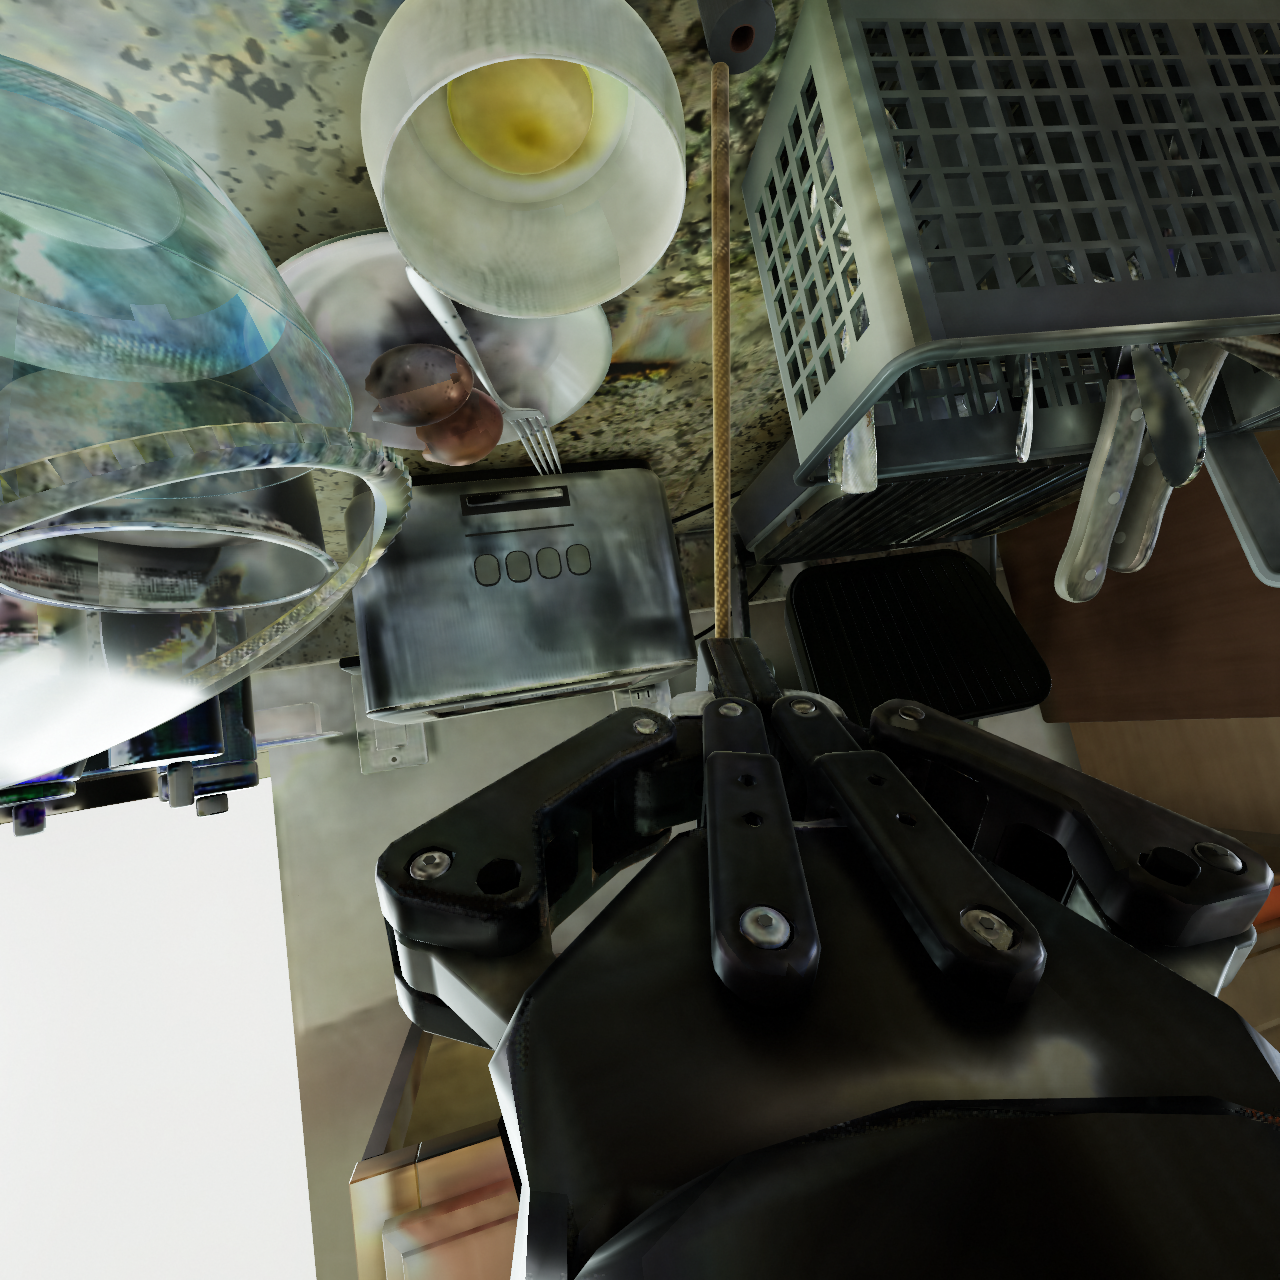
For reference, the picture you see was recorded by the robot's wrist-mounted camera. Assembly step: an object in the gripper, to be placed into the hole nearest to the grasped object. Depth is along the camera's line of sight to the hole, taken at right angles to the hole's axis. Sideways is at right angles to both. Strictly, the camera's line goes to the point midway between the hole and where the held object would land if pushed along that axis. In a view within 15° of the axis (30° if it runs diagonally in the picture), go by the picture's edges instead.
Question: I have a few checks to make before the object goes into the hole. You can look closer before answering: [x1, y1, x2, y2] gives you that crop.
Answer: [600, 0, 780, 180]
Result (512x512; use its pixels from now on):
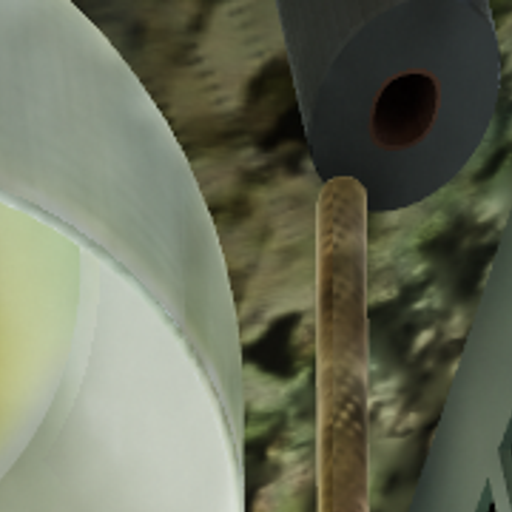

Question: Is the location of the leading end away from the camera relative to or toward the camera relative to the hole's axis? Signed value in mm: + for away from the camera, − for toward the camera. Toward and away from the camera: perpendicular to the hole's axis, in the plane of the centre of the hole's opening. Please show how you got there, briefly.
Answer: Leading end at (341, 196), hole at (404, 110)
Gap along the axis ≈ 10.0 mm
Pushed straight in, it lands at (323, 118)
Its miss has a component of 35.0 px toward the camera
Scale that way ≈ 9.34 px/mm
Offset = 35.0 / 9.34 = 3.7 mm
Final answer: -3.7

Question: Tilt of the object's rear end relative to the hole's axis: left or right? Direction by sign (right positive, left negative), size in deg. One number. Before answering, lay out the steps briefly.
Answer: Leading end at (341, 196)
20 mm back along its center line: (342, 371)
If it were straight, that would be at (378, 356)
The difference has a component of 39.9 px left
At about 10.27 px/mm, that's 39.9 / 10.27 = 3.9 mm
Its rear end leans asin(3.9 / 20) = 11° that way, so its leading end points right
Final answer: -11

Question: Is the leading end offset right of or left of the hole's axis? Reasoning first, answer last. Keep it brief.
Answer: Leading end at (341, 196), hole at (404, 110)
Gap along the axis ≈ 10.0 mm
Pushed straight in, it lands at (323, 118)
Its miss has a component of 84.5 px left
Scale that way ≈ 10.29 px/mm
Offset = 84.5 / 10.29 = 8.2 mm
Final answer: left

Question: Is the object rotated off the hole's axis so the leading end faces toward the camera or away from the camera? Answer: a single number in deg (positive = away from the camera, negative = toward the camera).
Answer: 0

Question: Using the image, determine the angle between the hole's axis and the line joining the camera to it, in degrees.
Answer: 41

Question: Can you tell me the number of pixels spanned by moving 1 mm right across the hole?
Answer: 10.3
